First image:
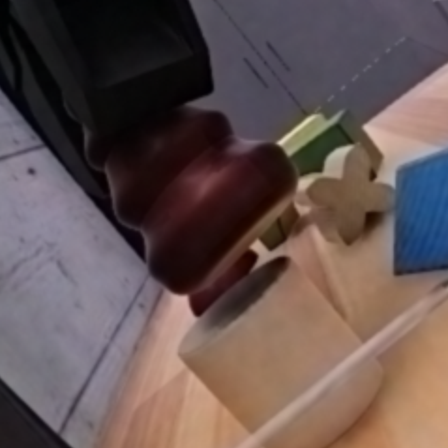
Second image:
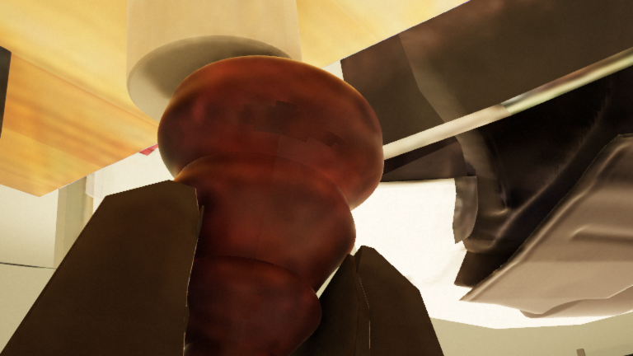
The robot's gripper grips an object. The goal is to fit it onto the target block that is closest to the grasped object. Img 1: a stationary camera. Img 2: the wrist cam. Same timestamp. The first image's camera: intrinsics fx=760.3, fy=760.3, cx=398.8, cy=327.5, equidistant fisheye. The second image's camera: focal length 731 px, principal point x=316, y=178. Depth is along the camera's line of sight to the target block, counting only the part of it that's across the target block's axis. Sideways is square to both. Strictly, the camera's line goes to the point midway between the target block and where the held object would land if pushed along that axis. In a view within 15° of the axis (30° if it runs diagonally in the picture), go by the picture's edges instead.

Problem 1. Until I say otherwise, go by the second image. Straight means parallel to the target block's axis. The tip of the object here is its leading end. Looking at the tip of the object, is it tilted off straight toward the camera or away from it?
Away
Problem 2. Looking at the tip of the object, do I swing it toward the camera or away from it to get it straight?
Toward
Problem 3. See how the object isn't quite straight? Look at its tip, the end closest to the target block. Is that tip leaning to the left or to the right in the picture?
Right
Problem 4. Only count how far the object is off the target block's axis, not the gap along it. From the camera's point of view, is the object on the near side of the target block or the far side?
The near side.
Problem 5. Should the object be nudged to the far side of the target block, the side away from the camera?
Yes
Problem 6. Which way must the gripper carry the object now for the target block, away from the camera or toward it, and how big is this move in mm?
Away from the camera, 4 mm.
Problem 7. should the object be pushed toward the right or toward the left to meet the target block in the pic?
toward the left
